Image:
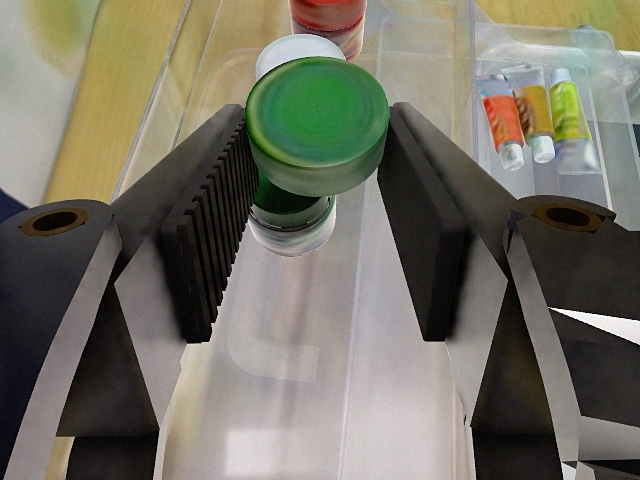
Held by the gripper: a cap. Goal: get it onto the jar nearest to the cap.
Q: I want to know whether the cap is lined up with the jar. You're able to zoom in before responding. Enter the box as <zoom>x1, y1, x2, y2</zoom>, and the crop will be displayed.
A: <zoom>190, 70, 480, 360</zoom>
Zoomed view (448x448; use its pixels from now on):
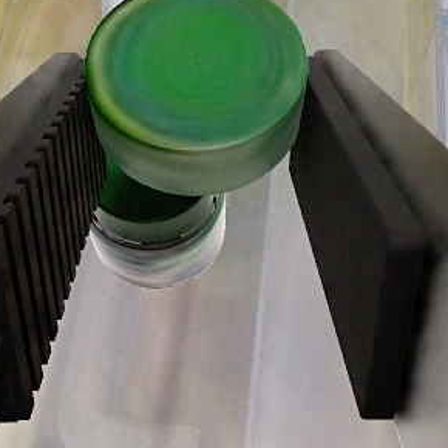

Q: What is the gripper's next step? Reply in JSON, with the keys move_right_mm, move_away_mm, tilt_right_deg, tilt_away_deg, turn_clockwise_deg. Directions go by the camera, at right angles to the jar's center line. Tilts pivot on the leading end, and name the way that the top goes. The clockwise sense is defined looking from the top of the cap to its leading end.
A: {"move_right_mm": -10.2, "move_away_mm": 9.7, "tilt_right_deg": 0, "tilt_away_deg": -1, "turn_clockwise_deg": 0}

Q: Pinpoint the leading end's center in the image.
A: (197, 108)

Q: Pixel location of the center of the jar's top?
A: (147, 164)

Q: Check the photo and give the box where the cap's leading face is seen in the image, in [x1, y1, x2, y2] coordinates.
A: [94, 31, 300, 196]

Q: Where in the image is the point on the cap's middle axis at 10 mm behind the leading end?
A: (196, 65)

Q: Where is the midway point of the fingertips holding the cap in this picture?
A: (197, 118)

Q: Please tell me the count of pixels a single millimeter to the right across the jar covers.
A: 4.8

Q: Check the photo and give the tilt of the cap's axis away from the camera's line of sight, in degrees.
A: 39

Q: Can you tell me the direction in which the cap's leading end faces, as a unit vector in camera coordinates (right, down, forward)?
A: [0.02, 0.43, 0.90]

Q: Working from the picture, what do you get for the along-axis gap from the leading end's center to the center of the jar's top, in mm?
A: 29

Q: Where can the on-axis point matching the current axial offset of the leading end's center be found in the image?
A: (131, 68)

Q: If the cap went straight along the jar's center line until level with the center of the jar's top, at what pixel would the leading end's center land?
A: (201, 199)

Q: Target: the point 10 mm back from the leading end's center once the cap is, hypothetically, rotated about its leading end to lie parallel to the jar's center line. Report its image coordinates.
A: (195, 66)
